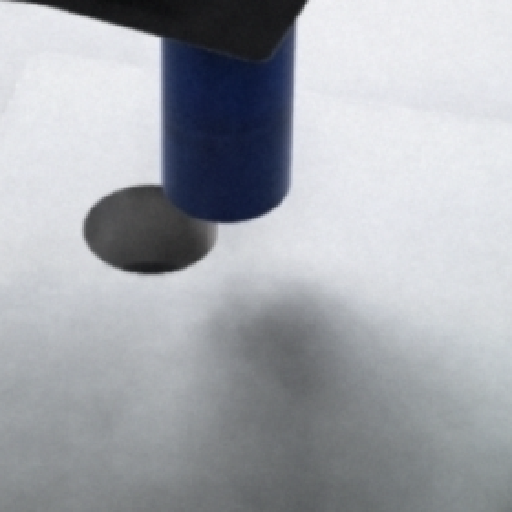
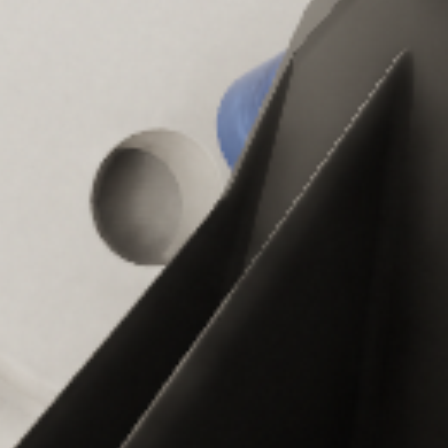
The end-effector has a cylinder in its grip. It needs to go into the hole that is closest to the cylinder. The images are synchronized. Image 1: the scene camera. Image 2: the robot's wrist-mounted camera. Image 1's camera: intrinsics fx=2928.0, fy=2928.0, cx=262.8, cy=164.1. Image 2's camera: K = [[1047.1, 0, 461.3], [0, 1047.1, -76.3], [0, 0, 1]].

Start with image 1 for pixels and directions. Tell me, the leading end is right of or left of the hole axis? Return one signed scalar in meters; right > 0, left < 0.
+0.009
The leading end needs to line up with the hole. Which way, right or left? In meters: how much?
0.009 m left
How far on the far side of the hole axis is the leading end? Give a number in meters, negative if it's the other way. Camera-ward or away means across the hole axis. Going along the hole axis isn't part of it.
-0.007
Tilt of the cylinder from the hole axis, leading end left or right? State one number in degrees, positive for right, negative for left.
0
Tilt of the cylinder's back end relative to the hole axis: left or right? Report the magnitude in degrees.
0°
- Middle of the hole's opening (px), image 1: (151, 228)
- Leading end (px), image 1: (226, 183)
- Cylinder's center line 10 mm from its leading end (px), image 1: (227, 119)
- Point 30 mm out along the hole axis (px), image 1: (149, 41)
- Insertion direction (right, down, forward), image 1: [-0.02, 0.75, 0.66]
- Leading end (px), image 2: (274, 131)
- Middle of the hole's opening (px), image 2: (158, 196)
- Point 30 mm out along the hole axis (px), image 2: (253, 161)
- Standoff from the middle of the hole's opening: 0.014 m
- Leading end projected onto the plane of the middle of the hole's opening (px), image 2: (232, 148)
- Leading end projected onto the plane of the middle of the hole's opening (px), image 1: (224, 265)
